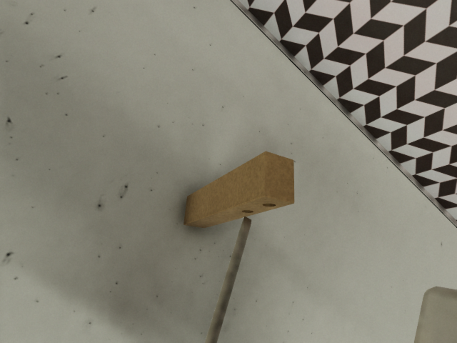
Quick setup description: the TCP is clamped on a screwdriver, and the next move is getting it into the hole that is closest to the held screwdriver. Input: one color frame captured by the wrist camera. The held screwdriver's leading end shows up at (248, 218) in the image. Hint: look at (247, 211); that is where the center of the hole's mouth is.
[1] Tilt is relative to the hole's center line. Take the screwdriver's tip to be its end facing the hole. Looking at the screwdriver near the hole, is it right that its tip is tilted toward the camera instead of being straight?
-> No

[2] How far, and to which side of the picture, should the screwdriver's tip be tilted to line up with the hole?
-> 13.5° to the left

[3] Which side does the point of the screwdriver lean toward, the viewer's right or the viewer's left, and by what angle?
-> The viewer's right, 13.5°

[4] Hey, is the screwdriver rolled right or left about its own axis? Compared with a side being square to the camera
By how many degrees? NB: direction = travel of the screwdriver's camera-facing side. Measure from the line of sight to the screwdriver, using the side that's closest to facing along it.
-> Hard to tell from this view: somewhere between 4.0 degrees left and 45.0 degrees right. I'd look again from closer, or from another side.

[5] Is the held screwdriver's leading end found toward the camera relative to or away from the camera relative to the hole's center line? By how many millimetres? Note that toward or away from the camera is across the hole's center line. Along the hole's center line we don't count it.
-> Hard to tell from this view: somewhere between 2.0 mm toward and 8.0 mm away. A closer look or another angle would help.
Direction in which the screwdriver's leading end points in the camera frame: [0.31, -0.83, 0.46]
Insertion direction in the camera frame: [0.07, -0.93, 0.35]
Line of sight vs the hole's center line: 77.1 degrees
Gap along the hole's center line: 3.3 mm
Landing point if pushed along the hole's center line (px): (248, 211)
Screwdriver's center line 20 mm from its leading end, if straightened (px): (246, 260)
